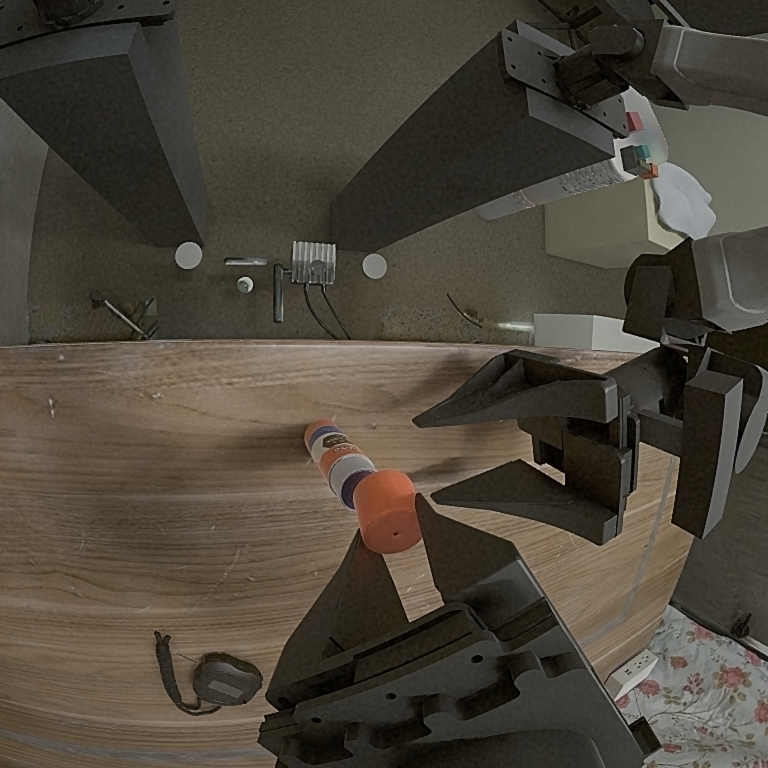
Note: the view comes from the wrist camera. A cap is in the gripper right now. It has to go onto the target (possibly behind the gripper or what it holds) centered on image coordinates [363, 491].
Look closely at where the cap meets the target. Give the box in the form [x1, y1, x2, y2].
[290, 370, 460, 540]
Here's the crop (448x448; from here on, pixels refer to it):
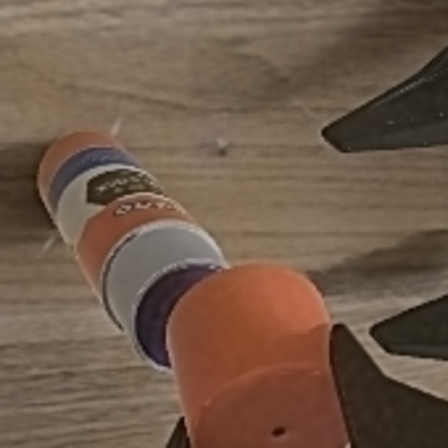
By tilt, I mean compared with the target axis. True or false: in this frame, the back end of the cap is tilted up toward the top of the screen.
False
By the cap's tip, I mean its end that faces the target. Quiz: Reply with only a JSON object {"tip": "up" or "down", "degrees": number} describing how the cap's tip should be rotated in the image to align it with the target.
{"tip": "down", "degrees": 16}
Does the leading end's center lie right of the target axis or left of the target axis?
Right
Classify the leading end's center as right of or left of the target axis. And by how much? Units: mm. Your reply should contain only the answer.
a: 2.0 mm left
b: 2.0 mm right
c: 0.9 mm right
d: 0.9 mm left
b
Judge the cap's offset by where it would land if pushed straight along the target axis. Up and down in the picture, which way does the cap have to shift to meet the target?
Down
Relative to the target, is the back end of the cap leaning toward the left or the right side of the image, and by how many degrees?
Toward the left side, 8 degrees
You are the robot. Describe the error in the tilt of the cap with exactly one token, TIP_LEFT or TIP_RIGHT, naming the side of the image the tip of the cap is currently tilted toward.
TIP_RIGHT
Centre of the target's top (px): (192, 319)
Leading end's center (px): (246, 327)
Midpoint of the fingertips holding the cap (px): (286, 396)
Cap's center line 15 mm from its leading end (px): (265, 388)
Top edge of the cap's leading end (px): (250, 263)
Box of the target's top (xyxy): [129, 259, 253, 375]
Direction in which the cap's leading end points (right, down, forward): [-0.20, -0.42, 0.89]
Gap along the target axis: 23.2 mm
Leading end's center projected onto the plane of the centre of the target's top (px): (202, 277)
